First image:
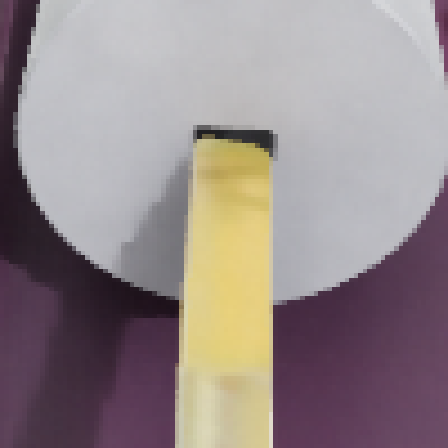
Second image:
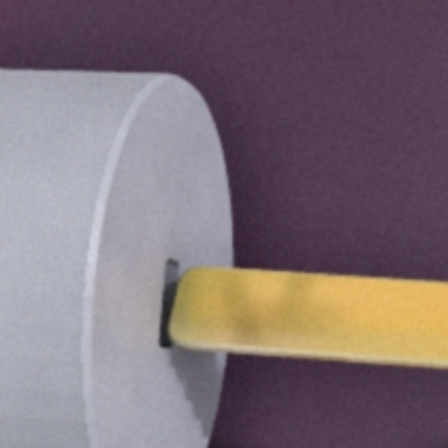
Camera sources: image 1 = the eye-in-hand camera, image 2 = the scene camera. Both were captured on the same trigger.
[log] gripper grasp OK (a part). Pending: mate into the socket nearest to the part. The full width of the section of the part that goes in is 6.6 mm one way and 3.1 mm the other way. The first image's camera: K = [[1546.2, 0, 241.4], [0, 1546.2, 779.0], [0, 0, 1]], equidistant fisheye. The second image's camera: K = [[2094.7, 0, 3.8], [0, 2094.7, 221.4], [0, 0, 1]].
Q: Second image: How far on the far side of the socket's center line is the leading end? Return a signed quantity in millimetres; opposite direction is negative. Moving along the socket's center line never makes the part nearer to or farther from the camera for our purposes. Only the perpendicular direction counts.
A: 0.5
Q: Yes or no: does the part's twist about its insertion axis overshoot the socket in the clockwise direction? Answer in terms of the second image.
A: Yes
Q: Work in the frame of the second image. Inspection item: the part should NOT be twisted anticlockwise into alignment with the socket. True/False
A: False
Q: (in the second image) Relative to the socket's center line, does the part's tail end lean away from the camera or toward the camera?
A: Toward
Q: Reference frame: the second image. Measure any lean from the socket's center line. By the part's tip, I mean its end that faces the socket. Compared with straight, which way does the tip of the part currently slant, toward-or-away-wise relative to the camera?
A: Away from the camera
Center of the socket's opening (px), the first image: (233, 145)
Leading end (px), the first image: (230, 153)
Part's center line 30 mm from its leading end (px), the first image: (226, 351)
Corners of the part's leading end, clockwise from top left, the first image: (195, 134), (270, 144), (264, 172), (190, 162)
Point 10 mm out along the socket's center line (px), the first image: (232, 214)
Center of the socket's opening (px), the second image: (169, 303)
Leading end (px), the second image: (175, 307)
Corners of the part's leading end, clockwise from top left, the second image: (173, 265), (187, 272), (177, 349), (163, 343)
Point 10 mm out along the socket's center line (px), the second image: (288, 311)
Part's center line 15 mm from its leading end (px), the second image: (351, 318)
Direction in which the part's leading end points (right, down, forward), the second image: [-0.87, -0.04, 0.48]
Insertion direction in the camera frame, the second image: [-0.92, -0.05, 0.38]
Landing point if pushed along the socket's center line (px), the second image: (170, 307)
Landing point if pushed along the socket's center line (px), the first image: (230, 150)
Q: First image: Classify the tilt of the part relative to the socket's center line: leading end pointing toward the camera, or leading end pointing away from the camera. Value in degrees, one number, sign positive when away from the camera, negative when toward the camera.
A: 7
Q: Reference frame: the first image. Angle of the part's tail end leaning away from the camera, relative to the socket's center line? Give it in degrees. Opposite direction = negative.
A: -7
